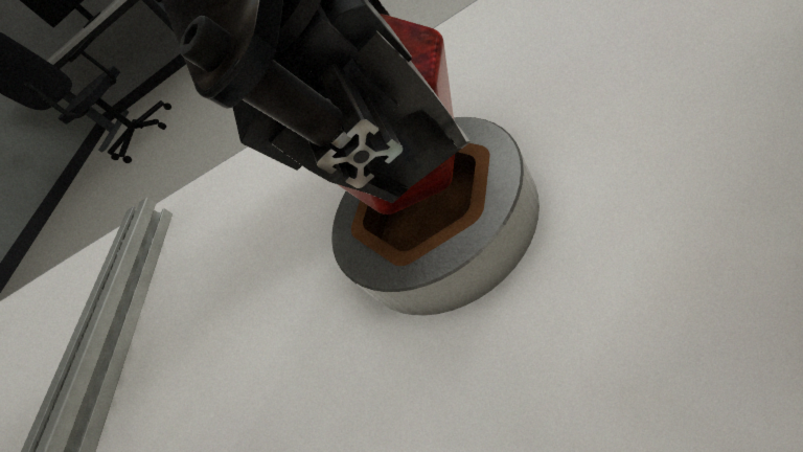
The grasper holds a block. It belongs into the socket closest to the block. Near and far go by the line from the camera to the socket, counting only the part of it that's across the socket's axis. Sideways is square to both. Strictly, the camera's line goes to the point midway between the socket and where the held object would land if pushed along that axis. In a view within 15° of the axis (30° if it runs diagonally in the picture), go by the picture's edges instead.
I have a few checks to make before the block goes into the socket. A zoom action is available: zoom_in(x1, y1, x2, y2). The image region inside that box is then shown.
zoom_in(270, 50, 520, 300)
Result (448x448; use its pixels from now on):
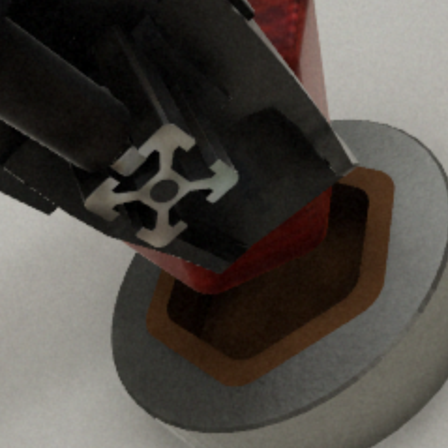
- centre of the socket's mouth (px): (263, 257)
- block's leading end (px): (227, 201)
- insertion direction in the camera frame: [0.50, 0.55, 0.67]
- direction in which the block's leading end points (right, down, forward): [0.20, 0.52, 0.83]
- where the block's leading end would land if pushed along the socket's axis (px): (250, 230)

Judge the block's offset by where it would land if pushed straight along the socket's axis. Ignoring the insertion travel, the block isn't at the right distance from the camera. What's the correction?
Bring it closer to the camera.

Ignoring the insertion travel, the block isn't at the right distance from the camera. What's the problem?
It's too far from the camera.

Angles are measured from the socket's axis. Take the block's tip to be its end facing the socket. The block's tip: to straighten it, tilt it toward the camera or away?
Toward, by 14.2°.

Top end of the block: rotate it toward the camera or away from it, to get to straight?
Away

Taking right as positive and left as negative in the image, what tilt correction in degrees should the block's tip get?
13.2°

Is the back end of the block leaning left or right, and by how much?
Right, 13.2°
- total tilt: 19.3°
